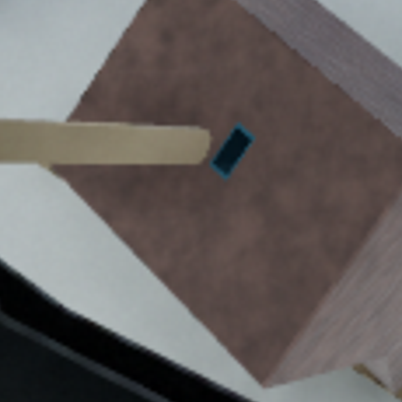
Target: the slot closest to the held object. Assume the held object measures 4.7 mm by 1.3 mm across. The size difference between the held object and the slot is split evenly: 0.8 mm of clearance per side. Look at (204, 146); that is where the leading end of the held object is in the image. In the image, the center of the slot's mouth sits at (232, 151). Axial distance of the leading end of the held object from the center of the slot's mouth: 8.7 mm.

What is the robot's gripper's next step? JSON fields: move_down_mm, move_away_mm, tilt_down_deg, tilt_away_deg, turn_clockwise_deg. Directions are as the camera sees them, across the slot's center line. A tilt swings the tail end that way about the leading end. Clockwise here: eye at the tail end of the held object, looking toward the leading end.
{"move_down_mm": 0.5, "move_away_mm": 0.4, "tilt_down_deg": -1, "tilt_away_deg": 0, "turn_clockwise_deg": 20}

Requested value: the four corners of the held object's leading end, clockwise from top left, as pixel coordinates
(205, 127), (213, 131), (204, 164), (196, 161)

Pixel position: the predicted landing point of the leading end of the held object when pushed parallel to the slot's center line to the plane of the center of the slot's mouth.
(234, 147)

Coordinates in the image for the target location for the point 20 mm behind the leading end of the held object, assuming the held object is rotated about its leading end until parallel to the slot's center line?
(127, 142)
